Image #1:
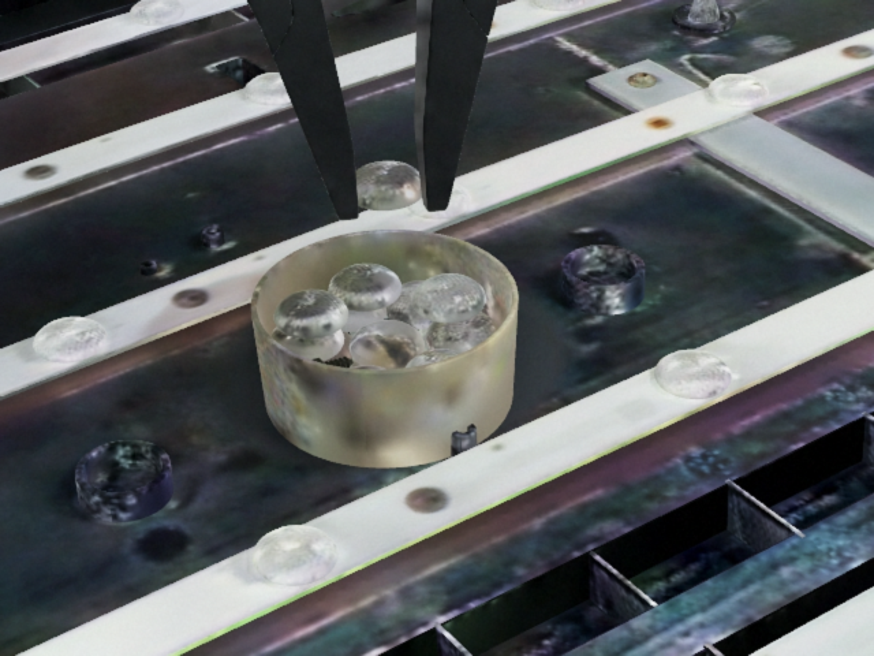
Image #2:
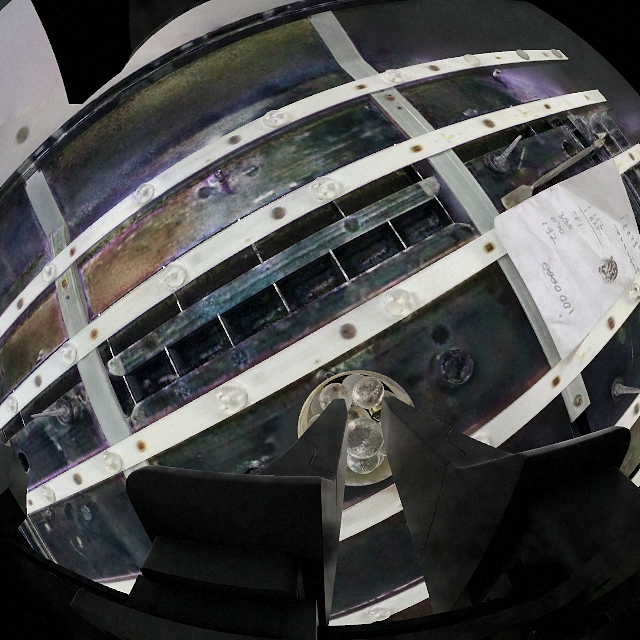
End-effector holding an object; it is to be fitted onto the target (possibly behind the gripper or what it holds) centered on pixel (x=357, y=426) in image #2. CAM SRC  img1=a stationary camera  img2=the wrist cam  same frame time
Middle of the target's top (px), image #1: (386, 332)
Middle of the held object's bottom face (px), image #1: (386, 191)
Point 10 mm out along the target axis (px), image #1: (384, 291)
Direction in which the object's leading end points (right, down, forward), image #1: [0.04, 0.83, 0.55]
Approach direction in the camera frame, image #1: [0.03, 0.84, 0.55]
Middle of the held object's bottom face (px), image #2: (362, 437)
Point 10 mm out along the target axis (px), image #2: (359, 431)
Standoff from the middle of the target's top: 35.3 mm
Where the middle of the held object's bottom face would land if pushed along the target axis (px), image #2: (354, 419)
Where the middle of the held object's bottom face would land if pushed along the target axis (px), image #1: (393, 341)
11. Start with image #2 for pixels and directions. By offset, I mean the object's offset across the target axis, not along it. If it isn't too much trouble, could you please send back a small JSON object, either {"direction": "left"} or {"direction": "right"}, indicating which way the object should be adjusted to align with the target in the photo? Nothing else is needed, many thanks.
{"direction": "right"}
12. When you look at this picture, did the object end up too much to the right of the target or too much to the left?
left
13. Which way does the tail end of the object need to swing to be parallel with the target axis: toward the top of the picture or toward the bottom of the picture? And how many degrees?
0 degrees
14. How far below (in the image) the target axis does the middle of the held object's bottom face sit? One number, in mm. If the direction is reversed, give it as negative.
-3.6
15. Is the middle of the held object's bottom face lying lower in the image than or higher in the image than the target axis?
Higher
